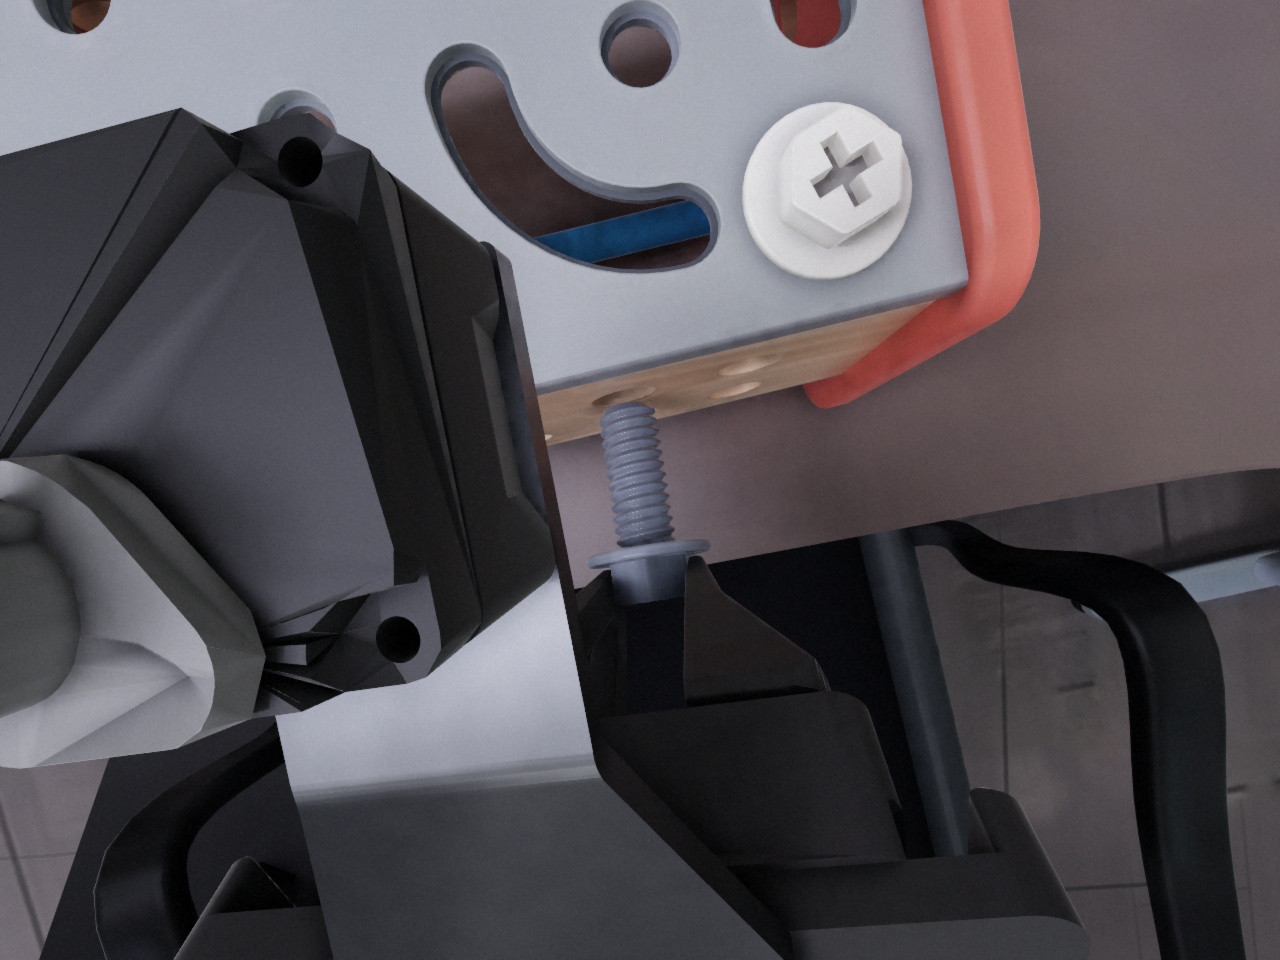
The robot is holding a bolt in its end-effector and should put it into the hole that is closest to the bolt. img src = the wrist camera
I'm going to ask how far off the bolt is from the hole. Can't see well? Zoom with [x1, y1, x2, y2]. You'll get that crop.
[440, 270, 780, 610]
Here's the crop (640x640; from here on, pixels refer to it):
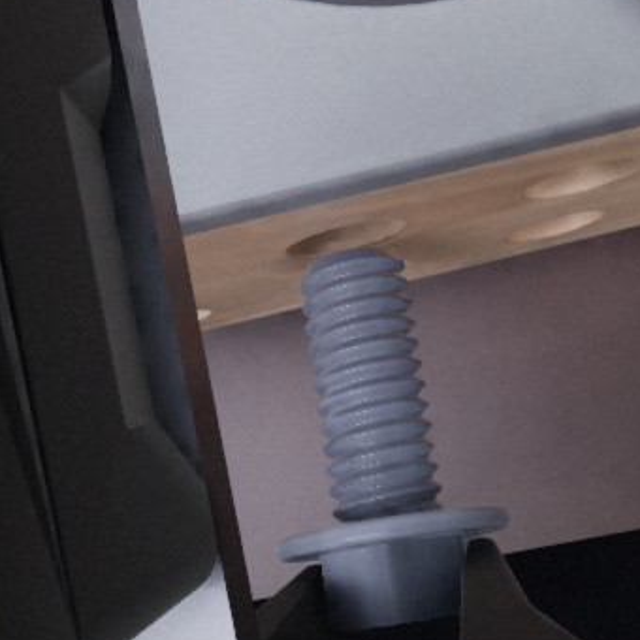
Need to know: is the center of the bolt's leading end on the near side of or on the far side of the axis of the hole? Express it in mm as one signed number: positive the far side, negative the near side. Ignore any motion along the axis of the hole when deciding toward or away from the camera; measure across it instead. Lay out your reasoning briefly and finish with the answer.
Leading end at [353, 261], hole at [345, 238]
Gap along the axis ≈ 2.8 mm
Pushed straight in, it lands at [348, 242]
Its miss has a component of 5.3 px to the far side
Scale that way ≈ 1.36 px/mm
Offset = 5.3 / 1.36 = 3.9 mm
So: 3.9
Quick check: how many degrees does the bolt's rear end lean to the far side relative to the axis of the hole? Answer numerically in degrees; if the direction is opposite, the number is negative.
-7
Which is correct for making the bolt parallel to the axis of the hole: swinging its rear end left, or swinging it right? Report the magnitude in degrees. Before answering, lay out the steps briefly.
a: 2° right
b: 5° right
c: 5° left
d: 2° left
Leading end at [353, 261]
50 mm back along its center line: [406, 605]
If it were straight, that would be at [434, 597]
The difference has a component of 28.5 px left
At about 7.1 px/mm, that's 28.5 / 7.1 = 4.0 mm
Its rear end leans asin(4.0 / 50) = 5° that way, so its leading end points right
So: b
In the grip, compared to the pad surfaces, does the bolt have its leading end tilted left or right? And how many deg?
0°
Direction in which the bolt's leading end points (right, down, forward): [-0.15, -0.97, 0.17]
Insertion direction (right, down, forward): [-0.23, -0.97, 0.06]
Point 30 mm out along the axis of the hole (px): [394, 442]
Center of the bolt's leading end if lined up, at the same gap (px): [349, 257]
